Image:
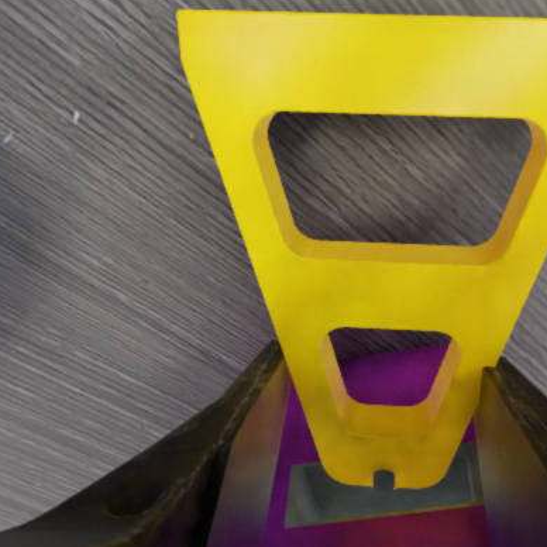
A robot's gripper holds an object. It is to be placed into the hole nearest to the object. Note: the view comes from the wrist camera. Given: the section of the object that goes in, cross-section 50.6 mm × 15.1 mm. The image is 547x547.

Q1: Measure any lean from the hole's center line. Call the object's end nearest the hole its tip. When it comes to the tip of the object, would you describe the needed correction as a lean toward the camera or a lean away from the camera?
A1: Away
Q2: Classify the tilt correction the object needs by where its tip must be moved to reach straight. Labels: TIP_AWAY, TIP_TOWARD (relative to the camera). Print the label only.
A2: TIP_AWAY
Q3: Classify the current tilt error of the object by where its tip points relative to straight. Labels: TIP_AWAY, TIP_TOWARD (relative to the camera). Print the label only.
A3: TIP_TOWARD
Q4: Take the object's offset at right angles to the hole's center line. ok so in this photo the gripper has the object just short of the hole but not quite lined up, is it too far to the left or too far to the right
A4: too far to the right
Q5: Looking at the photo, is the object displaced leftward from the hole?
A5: No
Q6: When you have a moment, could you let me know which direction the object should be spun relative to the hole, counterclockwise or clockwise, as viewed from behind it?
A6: Counterclockwise
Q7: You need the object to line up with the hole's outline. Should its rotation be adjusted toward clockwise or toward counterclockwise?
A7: It should be adjusted toward counterclockwise.
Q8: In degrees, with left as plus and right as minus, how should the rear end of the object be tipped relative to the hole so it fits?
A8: +14°
